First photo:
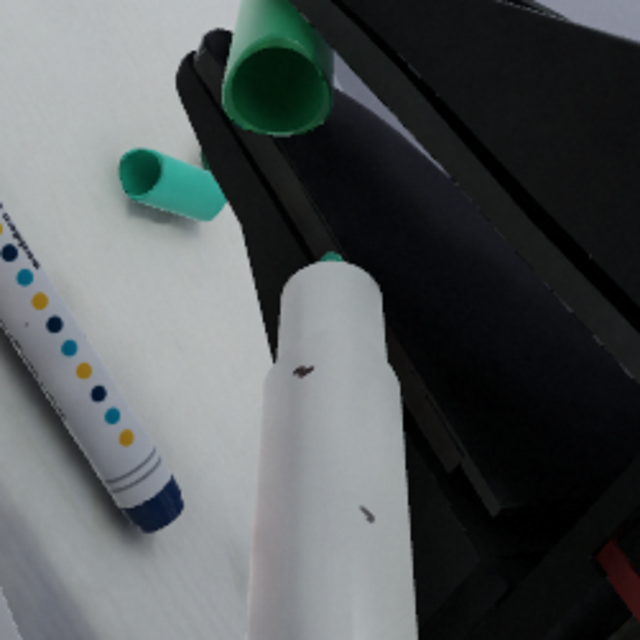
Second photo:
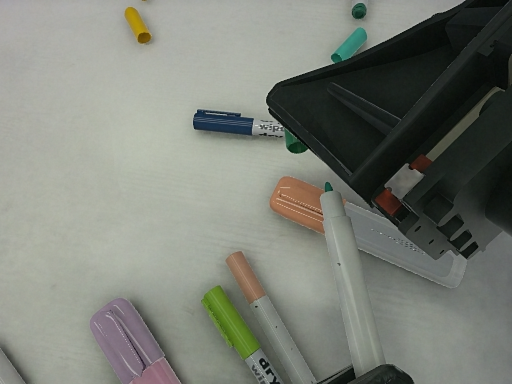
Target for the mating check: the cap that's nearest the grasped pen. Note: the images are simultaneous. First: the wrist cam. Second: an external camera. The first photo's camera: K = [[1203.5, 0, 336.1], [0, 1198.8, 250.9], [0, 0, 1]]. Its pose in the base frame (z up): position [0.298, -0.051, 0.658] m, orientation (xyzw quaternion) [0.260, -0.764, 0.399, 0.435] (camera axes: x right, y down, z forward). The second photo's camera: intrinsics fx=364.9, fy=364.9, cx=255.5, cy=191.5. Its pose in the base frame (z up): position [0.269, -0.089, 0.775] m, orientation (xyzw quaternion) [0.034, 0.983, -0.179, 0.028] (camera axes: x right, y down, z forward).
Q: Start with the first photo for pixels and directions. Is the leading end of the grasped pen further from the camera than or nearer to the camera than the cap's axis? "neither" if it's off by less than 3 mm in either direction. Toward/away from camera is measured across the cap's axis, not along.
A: Further

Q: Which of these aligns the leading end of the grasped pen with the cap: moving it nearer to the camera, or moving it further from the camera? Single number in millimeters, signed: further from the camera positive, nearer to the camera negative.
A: -8.5

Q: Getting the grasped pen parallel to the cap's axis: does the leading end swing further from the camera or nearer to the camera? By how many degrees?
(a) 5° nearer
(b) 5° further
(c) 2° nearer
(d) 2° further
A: b

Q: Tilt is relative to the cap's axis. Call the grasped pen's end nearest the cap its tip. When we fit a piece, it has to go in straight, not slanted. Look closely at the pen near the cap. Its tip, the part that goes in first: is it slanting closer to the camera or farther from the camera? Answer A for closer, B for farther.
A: A

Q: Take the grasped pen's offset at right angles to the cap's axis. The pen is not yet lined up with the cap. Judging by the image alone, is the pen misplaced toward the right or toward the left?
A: Toward the right
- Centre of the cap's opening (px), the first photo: (277, 91)
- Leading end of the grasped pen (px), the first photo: (331, 255)
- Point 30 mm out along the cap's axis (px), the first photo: (262, 234)
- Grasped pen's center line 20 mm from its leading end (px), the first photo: (331, 397)
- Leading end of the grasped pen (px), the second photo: (326, 181)
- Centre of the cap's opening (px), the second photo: (298, 147)
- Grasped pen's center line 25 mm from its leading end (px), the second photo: (339, 235)
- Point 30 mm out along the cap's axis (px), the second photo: (305, 206)
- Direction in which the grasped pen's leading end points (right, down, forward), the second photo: [-0.14, -0.92, 0.37]
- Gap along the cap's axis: 19.4 mm
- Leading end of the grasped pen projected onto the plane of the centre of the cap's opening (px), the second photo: (321, 144)
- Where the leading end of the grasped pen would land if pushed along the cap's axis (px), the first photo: (332, 163)

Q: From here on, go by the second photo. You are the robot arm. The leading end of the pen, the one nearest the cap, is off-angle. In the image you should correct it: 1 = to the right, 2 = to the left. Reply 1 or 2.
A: 1
